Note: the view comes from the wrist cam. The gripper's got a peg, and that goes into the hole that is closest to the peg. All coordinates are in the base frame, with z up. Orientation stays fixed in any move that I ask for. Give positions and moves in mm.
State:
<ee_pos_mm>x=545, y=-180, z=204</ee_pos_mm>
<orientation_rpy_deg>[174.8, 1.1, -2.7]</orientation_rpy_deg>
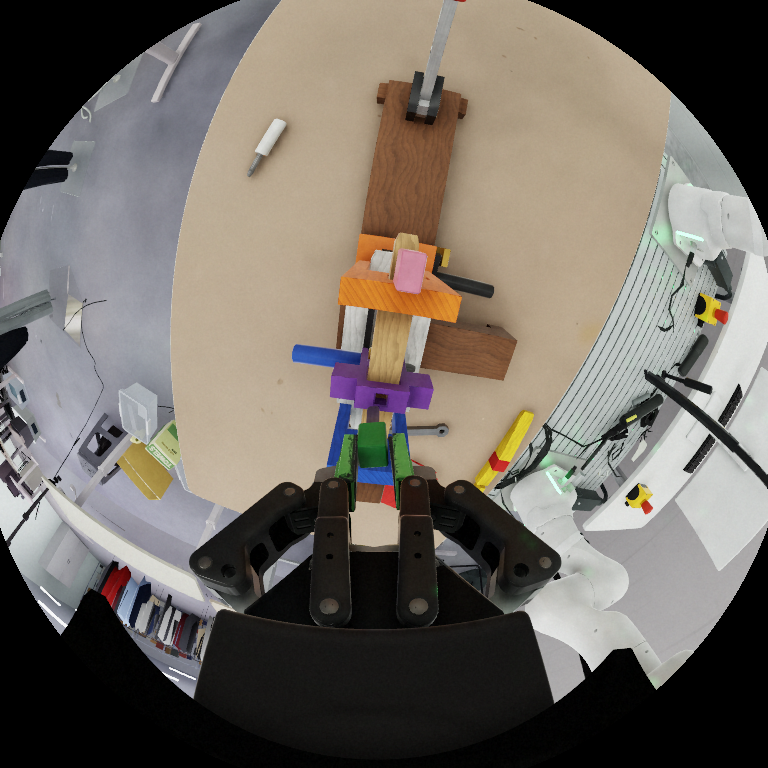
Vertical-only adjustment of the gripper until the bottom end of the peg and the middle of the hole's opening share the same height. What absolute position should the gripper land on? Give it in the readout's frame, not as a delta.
x=545, y=-180, z=203
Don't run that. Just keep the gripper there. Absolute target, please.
x=545, y=-180, z=204
